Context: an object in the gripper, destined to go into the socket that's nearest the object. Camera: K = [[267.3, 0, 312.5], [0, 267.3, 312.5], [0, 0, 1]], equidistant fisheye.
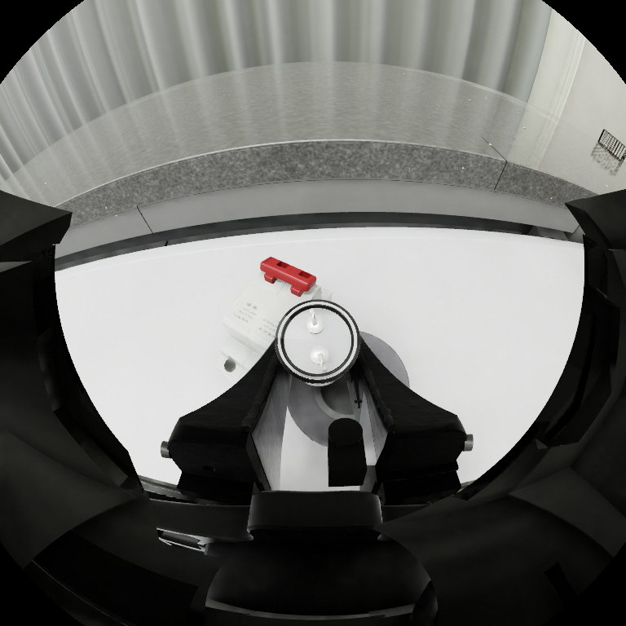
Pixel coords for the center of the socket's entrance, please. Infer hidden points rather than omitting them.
[348, 386]
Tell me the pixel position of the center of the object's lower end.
[318, 357]
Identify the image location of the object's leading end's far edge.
[322, 329]
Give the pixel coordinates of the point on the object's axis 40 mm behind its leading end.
[317, 341]
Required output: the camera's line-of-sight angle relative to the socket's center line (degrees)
15°
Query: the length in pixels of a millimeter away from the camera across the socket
1.8
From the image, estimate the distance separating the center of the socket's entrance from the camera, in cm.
14.4 cm
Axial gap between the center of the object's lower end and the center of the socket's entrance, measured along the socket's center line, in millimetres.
Can't tell exactly when looking along the axis: about 6 to 21 mm. A look from the side would settle it.
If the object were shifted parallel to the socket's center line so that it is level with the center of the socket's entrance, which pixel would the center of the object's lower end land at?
[319, 368]
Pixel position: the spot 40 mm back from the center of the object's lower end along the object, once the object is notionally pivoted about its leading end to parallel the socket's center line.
[316, 317]
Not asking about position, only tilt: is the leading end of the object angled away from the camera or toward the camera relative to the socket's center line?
away
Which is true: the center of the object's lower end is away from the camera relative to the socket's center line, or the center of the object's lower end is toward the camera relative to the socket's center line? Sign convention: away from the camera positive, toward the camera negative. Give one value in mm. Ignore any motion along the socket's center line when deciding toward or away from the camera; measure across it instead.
8
